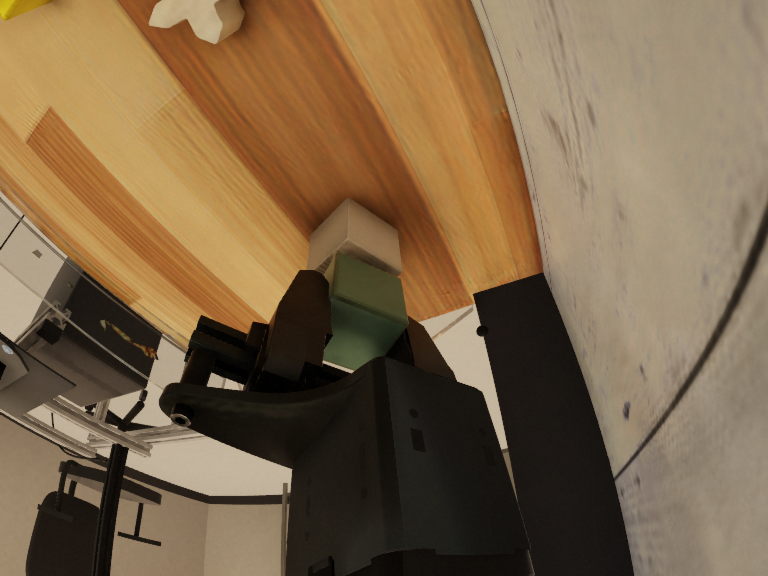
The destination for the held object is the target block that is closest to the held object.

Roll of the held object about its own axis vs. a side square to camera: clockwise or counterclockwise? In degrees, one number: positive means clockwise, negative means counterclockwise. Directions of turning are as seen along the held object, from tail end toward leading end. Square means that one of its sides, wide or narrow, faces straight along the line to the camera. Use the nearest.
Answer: 26

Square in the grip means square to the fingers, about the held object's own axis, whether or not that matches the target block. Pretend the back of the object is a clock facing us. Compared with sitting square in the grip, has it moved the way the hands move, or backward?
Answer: It has moved backward, 2°.

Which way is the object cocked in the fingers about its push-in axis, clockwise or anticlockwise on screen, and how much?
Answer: anticlockwise, 2°

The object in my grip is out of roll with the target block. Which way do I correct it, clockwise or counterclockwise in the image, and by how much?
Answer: Clockwise, by 13°.

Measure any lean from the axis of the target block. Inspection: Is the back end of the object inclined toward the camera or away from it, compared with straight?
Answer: The back end is inclined 14° toward the camera.

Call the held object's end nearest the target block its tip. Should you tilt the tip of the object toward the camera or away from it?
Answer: toward

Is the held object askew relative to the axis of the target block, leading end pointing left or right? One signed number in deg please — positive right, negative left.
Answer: 0

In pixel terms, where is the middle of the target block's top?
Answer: (353, 276)

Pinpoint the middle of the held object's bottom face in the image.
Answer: (353, 292)

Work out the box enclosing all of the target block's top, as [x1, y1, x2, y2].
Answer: [304, 238, 403, 307]

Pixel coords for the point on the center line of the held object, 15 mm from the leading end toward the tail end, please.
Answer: (353, 315)

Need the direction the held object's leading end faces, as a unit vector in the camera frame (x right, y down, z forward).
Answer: [-0.06, -0.57, 0.82]

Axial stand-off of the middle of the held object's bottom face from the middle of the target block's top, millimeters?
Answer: 8 mm

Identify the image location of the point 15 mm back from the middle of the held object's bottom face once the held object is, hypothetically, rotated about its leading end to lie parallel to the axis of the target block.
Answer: (353, 321)

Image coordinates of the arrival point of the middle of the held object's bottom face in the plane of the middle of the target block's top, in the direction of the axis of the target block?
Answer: (353, 276)

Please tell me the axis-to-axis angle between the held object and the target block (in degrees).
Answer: 14
